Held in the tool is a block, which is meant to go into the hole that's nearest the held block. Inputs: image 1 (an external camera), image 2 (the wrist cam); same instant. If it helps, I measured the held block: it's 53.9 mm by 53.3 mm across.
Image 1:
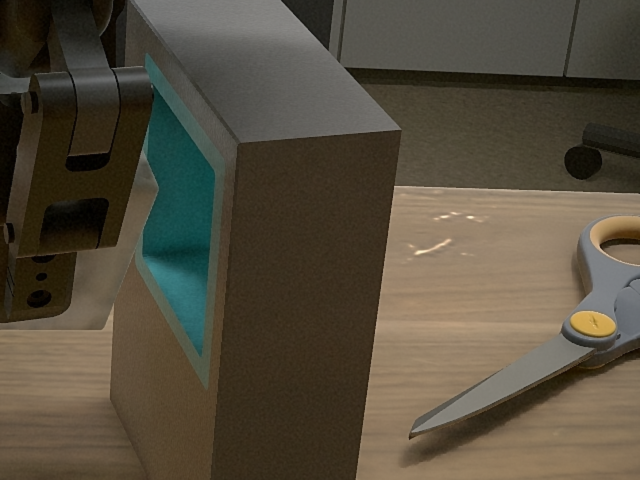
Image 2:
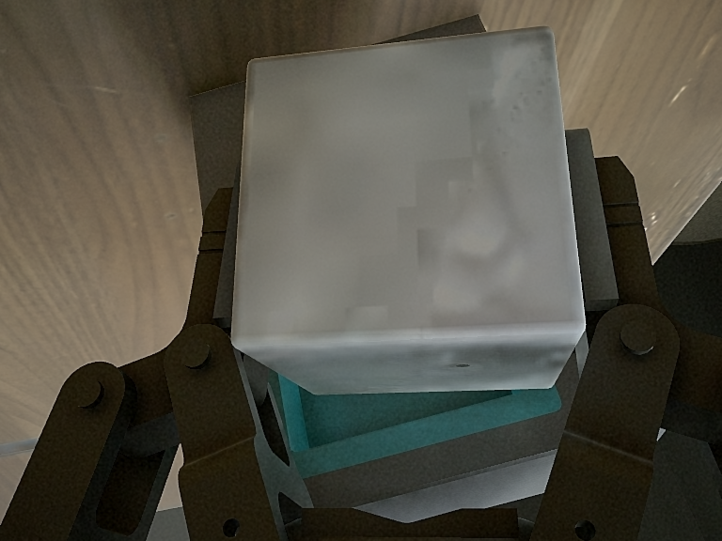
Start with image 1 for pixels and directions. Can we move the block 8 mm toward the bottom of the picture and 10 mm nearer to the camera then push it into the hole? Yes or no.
No. Tilt the block's back end 7 deg toward the bottom of the picture and 8 deg further from the camera, pivoting on its leading end. Turn it 14 deg anticlockwise, as seen from its back end. Then make that move, and slide it straight in.
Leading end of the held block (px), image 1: (106, 196)
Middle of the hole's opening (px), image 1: (175, 217)
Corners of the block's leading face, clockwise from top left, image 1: (107, 61), (161, 188), (104, 332), (57, 203)
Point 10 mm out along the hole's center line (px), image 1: (141, 221)
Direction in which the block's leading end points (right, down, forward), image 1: [0.87, 0.03, 0.49]
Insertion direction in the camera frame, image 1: [0.93, -0.10, 0.36]
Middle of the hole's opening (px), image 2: (380, 317)
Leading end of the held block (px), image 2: (425, 278)
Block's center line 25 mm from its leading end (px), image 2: (414, 241)
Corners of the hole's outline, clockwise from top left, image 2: (258, 256), (457, 200), (526, 390), (291, 453)
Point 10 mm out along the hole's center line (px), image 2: (375, 299)
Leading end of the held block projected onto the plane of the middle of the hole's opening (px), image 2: (430, 309)
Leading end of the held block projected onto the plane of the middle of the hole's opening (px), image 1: (162, 191)
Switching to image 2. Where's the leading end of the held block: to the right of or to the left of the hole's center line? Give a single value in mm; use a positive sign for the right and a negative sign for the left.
13
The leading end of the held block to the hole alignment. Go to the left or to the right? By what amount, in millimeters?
13 mm left
